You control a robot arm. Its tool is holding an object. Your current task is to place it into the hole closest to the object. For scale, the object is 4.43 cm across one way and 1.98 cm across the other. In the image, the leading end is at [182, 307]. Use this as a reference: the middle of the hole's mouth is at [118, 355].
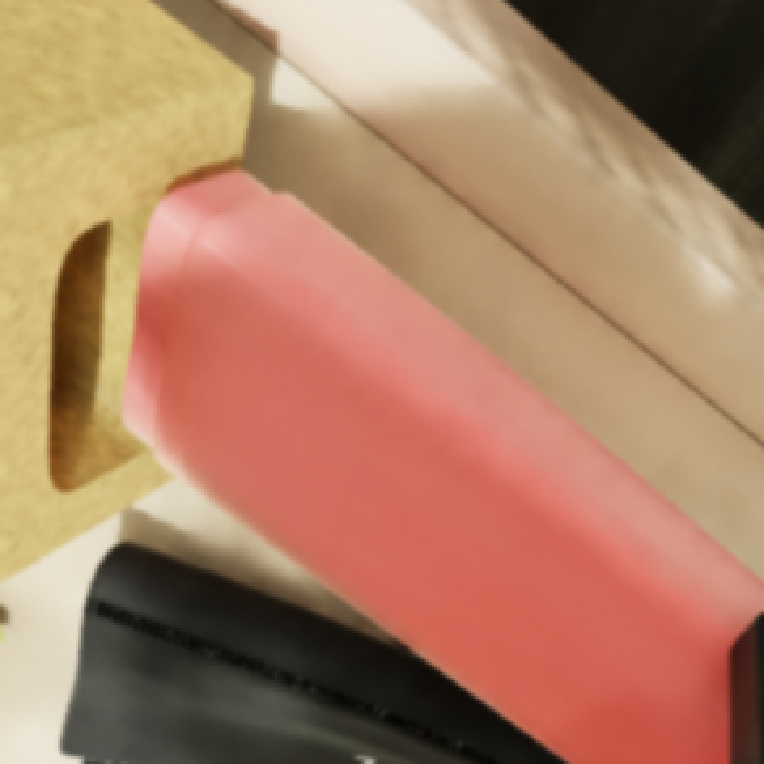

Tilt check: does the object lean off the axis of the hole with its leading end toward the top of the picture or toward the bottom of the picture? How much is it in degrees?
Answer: 1° up

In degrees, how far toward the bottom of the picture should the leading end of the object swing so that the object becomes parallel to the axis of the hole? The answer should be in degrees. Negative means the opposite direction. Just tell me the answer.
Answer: 1

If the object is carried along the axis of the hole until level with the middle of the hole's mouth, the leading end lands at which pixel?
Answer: [170, 298]

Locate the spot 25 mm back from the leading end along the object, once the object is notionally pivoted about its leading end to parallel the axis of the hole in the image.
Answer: [329, 418]

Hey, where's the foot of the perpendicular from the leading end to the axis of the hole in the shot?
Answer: [131, 365]

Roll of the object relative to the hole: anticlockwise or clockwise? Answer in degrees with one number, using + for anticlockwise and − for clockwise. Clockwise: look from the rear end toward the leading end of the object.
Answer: -1

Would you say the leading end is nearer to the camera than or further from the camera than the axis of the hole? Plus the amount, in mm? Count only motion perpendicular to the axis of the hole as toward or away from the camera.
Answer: 1 mm further

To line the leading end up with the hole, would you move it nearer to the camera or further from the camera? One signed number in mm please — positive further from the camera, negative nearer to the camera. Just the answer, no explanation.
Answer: -1

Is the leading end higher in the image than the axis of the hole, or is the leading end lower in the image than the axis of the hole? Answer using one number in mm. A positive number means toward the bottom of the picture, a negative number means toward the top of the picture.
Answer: -10

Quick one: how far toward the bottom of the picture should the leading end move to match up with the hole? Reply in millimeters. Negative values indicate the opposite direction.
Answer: 10

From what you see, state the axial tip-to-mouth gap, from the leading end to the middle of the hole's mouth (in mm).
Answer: 2

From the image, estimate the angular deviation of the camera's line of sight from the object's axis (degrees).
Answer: 61
